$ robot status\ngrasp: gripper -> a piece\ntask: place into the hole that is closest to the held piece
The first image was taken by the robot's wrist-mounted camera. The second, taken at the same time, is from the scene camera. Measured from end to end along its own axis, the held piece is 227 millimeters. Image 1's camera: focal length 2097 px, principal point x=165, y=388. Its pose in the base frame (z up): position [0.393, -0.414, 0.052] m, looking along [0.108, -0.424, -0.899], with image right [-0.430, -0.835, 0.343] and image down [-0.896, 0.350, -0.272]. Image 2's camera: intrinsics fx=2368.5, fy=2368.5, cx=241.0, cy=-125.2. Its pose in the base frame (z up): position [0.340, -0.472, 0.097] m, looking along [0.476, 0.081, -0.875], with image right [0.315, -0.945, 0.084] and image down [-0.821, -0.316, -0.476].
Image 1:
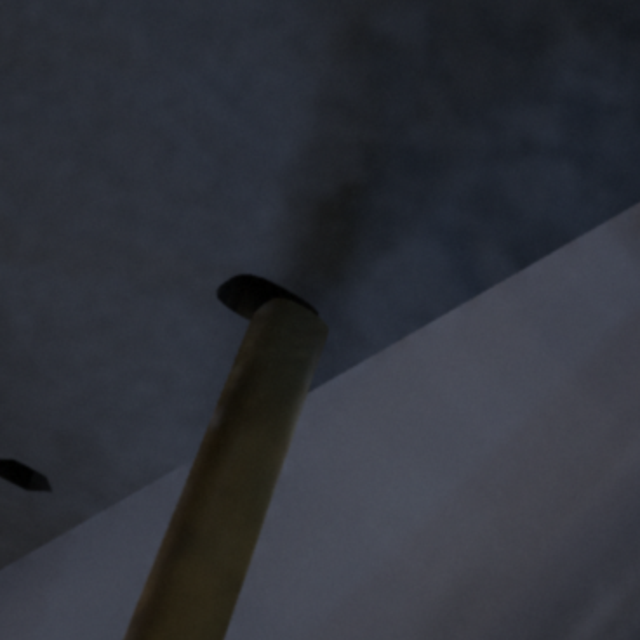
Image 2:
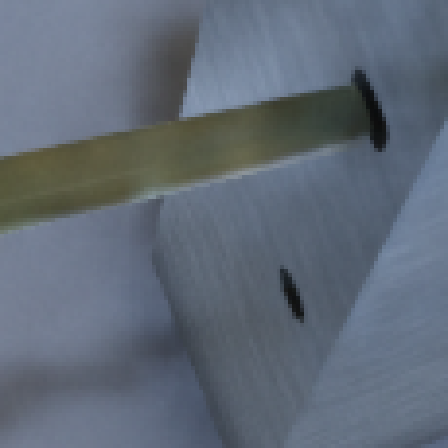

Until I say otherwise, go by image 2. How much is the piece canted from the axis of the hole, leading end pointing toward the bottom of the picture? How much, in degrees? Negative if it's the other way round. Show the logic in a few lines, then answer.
Leading end at x=355, y=115
10 mm back along its center line: x=222, y=145
If it were straight, that would be at x=218, y=162
The difference has a component of 15.1 px toward the top of the picture
At about 15.16 px/mm, that's 15.1 / 15.16 = 1.0 mm
Its back end leans asin(1.0 / 10) = 6° that way, so its leading end points toward the bottom of the picture
So: 6

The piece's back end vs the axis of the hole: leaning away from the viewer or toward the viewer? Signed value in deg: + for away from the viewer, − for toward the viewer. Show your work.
If it were straight, the piece would be seen about 75° from end-on
It's seen about 64° from end-on
Its back end leans 75 - 64 = 11° toward the viewer, so its leading end points away from the viewer
So: -11

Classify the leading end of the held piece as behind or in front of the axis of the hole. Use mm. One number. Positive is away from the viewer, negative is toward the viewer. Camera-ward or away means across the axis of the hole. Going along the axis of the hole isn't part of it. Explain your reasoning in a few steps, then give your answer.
Image 2: leading end at x=355, y=115, hole at x=369, y=110
Image 1: leading end at x=289, y=325, hole at x=267, y=305
Let g be the gap along the axis, d the offset away from image 2's camera, and s the offset downward in image 2
s ≈ 0.0 mm
In image 2 it looks 1.0 mm out along the axis: 0.96 g + 0.27 d = 1.0
In image 1 it looks 1.6 mm across the axis (right is positive): -0.54 d + 0.84 s = 1.6
Solving: g = 1.9 mm, d = -3.0 mm
So: -3.0
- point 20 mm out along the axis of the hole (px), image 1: x=141, y=614
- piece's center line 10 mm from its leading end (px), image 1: x=238, y=463
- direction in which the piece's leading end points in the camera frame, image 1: [0.31, -0.76, 0.58]
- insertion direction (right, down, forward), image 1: [0.36, -0.85, 0.39]
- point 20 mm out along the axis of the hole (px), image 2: x=97, y=204
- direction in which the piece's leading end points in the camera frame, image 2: [0.90, -0.16, 0.41]
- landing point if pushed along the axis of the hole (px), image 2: x=380, y=106
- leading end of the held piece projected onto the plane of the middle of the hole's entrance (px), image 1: x=300, y=298
